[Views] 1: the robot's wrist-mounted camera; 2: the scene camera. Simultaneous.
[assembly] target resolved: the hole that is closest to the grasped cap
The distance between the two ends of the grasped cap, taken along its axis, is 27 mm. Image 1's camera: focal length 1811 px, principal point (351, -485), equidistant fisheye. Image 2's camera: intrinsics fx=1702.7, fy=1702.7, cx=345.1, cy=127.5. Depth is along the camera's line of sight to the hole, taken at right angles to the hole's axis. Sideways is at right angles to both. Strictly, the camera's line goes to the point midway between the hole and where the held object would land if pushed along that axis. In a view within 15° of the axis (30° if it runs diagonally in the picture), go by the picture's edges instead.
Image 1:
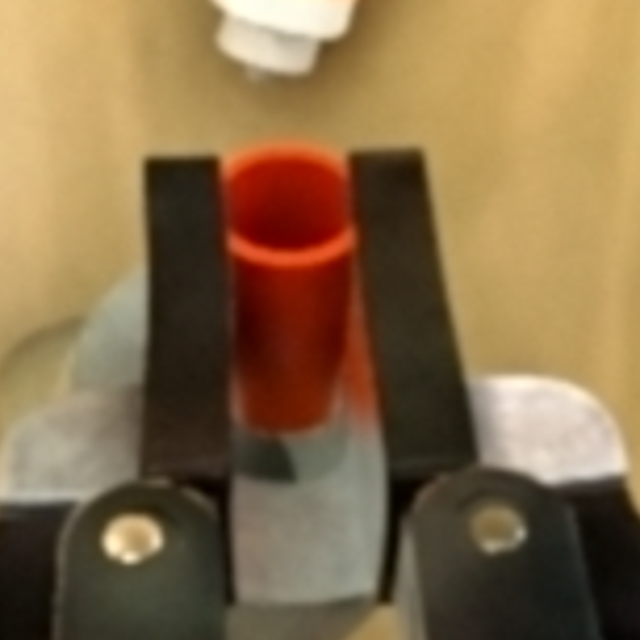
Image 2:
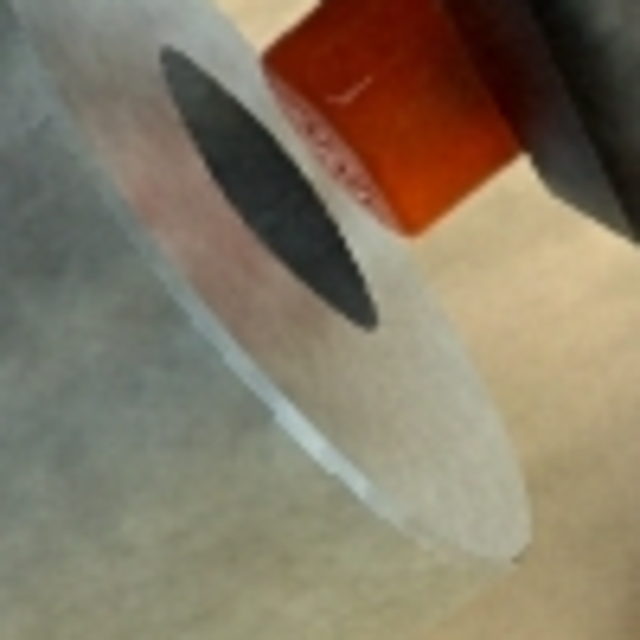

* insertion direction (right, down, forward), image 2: [-0.79, 0.60, 0.16]

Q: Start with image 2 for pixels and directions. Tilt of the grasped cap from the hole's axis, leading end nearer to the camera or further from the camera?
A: nearer

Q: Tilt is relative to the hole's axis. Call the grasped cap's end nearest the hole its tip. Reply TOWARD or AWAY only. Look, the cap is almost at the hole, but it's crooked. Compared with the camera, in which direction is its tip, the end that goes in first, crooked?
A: TOWARD
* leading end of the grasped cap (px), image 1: (284, 396)

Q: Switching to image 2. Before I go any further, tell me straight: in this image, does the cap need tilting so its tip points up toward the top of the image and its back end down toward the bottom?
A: Yes
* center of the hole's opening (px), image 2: (270, 187)

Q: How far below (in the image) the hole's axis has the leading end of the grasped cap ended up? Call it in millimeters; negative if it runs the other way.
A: 0.4
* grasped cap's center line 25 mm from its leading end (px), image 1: (287, 221)
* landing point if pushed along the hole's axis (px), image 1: (274, 410)
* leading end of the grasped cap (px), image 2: (329, 153)
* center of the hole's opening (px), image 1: (274, 414)
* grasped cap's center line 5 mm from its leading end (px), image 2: (409, 87)
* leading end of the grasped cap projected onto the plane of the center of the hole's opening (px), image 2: (277, 193)
